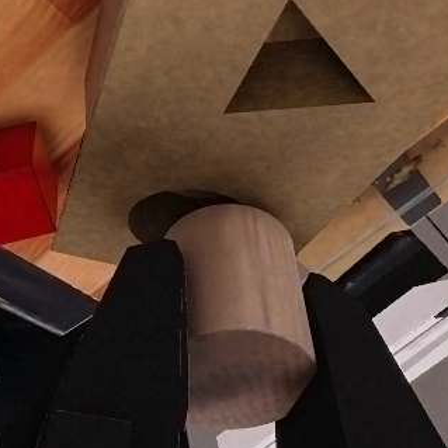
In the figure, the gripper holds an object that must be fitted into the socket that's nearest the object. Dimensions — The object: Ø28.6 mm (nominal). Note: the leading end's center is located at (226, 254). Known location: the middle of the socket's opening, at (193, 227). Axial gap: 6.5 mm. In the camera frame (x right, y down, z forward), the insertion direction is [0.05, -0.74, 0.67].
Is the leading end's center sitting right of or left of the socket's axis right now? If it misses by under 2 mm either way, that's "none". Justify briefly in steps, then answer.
Leading end at (226, 254), socket at (193, 227)
Gap along the axis ≈ 6.5 mm
Pushed straight in, it lands at (227, 228)
Its miss has a component of 34.8 px right
Scale that way ≈ 4.46 px/mm
Offset = 34.8 / 4.46 = 7.8 mm
=> right
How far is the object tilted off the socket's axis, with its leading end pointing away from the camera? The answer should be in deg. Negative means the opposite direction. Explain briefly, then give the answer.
If it were straight, the object would be seen about 61° from end-on
It's seen about 45° from end-on
Its back end leans 61 - 45 = 16° towards the camera, so its leading end points away from the camera
=> 16
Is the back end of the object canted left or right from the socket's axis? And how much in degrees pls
right, 3°
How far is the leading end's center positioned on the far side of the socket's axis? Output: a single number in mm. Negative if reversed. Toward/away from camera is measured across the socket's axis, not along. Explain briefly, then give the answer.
Leading end at (226, 254), socket at (193, 227)
Gap along the axis ≈ 6.5 mm
Pushed straight in, it lands at (227, 228)
Its miss has a component of 1.5 px towards the camera
Scale that way ≈ 2.35 px/mm
Offset = 1.5 / 2.35 = 0.6 mm
=> -0.6
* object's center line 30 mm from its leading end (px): (233, 384)
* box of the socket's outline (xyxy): [127, 189, 258, 259]
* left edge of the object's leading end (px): (160, 252)
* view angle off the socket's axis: 59°
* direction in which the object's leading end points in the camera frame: [-0.02, -0.53, 0.85]
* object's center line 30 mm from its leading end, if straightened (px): (221, 405)
